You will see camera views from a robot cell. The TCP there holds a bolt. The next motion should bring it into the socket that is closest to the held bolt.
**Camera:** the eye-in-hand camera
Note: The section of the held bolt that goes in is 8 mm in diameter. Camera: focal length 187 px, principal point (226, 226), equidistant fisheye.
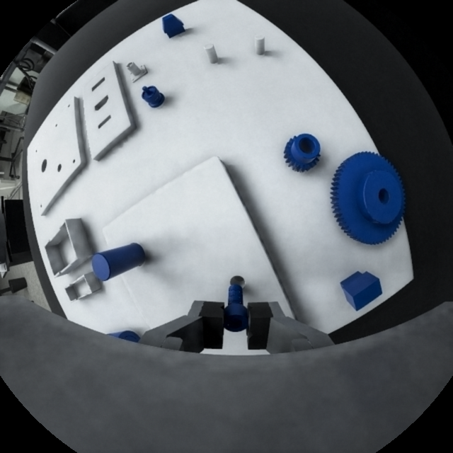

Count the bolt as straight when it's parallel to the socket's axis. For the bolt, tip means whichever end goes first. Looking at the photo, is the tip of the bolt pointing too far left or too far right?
It's pointing too far left.
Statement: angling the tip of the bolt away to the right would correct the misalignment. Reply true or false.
true
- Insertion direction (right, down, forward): [0.16, -0.08, 0.98]
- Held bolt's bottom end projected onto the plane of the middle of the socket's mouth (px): (236, 286)
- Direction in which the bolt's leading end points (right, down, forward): [0.04, -0.29, 0.96]
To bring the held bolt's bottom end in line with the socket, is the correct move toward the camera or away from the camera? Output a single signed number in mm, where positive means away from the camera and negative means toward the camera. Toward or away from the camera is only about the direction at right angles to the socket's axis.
-2.5
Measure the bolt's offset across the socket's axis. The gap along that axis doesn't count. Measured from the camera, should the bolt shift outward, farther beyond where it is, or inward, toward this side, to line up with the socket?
Inward
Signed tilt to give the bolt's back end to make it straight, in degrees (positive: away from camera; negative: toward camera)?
-10°
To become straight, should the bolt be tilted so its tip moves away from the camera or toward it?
It should be tilted so its tip moves away from the camera.
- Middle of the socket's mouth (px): (237, 282)
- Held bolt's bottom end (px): (235, 289)
